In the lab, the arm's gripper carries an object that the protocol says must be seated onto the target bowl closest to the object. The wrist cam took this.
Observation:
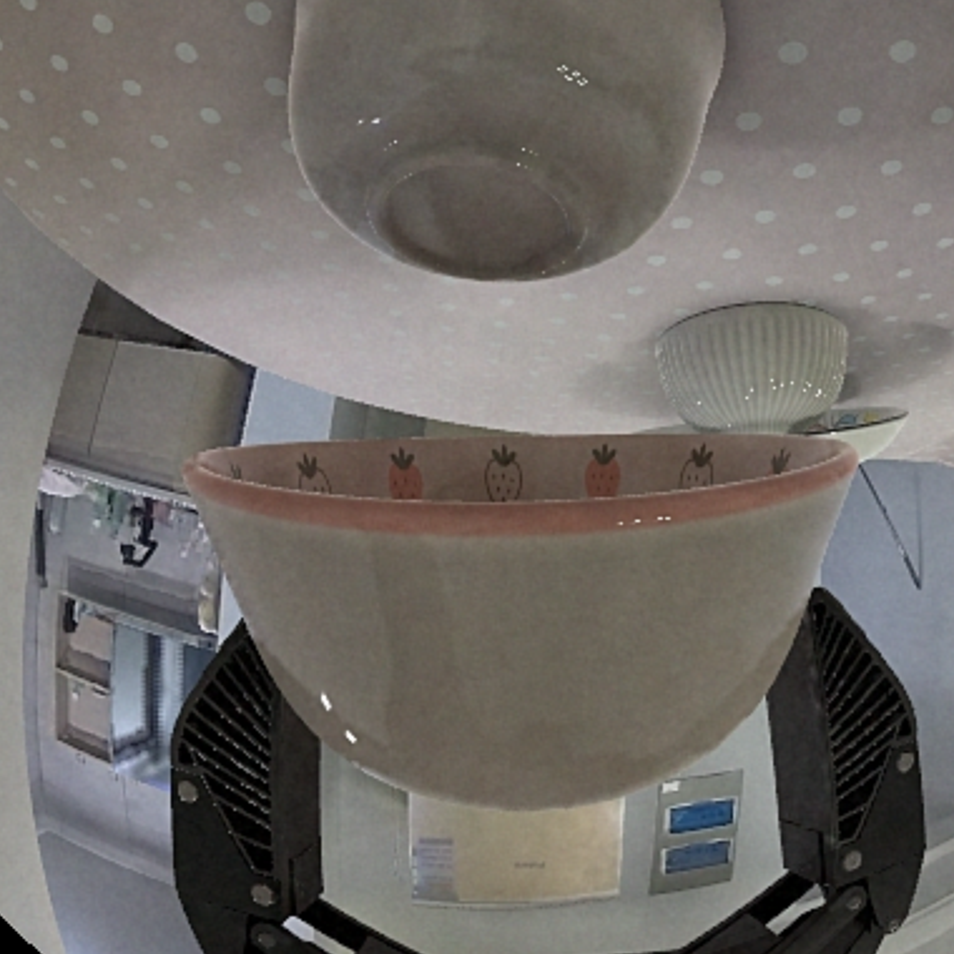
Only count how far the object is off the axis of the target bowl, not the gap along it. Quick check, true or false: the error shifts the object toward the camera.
False

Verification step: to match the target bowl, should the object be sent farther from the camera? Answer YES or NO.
NO

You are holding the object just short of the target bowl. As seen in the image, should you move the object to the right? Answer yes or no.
No

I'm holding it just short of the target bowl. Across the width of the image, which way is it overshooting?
To the right.

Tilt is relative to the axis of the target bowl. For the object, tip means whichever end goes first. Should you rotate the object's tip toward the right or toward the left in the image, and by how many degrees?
Toward the right, 6°

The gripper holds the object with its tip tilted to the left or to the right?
The tip is tilted to the left.

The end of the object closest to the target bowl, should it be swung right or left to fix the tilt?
It should be swung right.

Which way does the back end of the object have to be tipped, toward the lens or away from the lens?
Toward the lens
